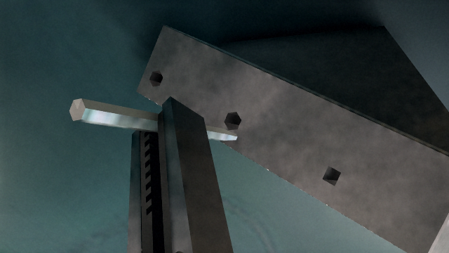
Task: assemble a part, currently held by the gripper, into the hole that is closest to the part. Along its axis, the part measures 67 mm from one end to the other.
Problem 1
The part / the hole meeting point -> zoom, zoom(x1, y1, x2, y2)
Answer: zoom(180, 80, 280, 180)
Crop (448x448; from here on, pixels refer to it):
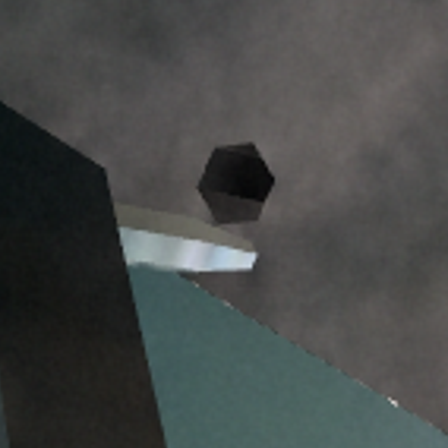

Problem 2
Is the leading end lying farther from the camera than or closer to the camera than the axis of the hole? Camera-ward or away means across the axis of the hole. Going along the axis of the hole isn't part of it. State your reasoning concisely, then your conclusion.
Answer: Leading end at (244, 256), hole at (235, 183)
Gap along the axis ≈ 5.7 mm
Pushed straight in, it lands at (285, 263)
Its miss has a component of 65.4 px closer to the camera
Scale that way ≈ 10.57 px/mm
Offset = 65.4 / 10.57 = 6.2 mm
Final answer: closer

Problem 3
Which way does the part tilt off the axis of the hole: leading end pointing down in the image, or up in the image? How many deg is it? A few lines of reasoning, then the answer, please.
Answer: Leading end at (244, 256)
10 mm back along its center line: (167, 242)
If it were straight, that would be at (167, 241)
The difference has a component of 0.9 px down in the image
At about 13.86 px/mm, that's 0.9 / 13.86 = 0.1 mm
Its back end leans asin(0.1 / 10) = 1° that way, so its leading end points up in the image
Final answer: 1° up

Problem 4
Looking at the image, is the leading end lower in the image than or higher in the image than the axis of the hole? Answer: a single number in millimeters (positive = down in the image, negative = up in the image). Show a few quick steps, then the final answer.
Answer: Leading end at (244, 256), hole at (235, 183)
Gap along the axis ≈ 5.7 mm
Pushed straight in, it lands at (285, 263)
Its miss has a component of 68.0 px down in the image
Scale that way ≈ 12.77 px/mm
Offset = 68.0 / 12.77 = 5.3 mm
Final answer: 5.3

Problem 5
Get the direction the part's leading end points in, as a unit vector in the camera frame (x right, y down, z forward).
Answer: [0.57, 0.12, 0.81]

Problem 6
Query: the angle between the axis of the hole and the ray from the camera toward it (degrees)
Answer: 35

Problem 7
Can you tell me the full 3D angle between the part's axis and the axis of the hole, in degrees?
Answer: 0
